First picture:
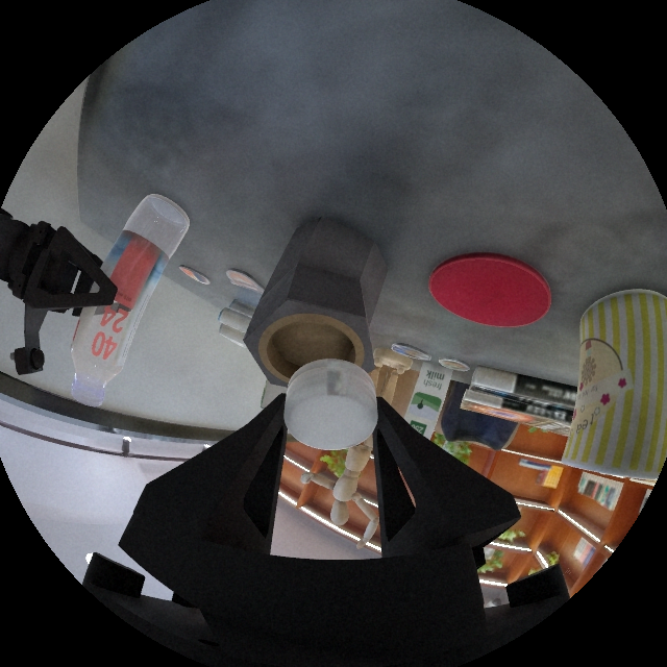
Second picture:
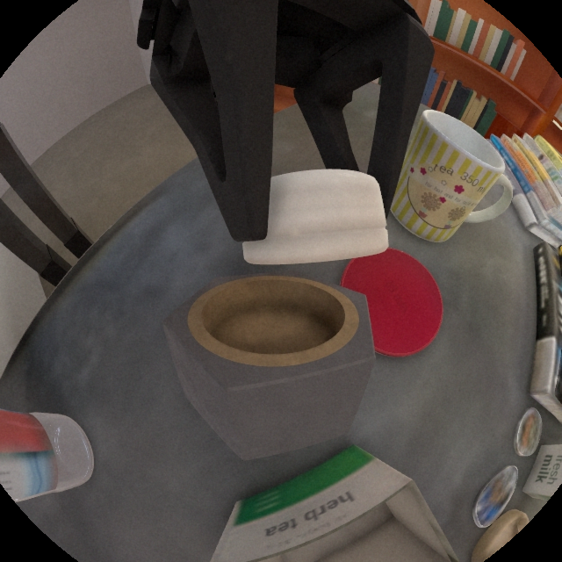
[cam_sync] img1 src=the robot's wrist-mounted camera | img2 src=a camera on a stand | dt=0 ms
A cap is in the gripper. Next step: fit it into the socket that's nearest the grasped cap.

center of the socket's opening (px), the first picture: [310, 356]
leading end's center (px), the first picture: [331, 393]
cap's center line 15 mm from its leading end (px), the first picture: [330, 416]
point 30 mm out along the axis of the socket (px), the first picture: [306, 406]
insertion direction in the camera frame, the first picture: [0.01, -0.65, 0.76]
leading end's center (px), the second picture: [316, 253]
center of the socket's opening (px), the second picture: [273, 307]
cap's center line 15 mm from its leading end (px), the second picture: [311, 202]
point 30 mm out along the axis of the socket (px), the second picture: [273, 212]
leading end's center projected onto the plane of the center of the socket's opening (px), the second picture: [312, 307]
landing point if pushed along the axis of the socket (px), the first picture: [331, 365]

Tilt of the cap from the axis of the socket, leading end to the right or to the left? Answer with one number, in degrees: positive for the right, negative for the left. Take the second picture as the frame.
+8

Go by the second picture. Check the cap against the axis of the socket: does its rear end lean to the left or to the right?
left

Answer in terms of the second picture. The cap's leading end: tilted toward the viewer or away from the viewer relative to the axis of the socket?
toward

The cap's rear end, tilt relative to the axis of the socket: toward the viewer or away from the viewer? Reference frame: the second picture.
away

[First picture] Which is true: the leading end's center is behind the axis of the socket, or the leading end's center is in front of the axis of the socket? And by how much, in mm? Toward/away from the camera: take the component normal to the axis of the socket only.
behind, 6 mm

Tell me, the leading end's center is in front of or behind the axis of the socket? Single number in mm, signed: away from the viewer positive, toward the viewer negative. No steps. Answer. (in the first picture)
+6
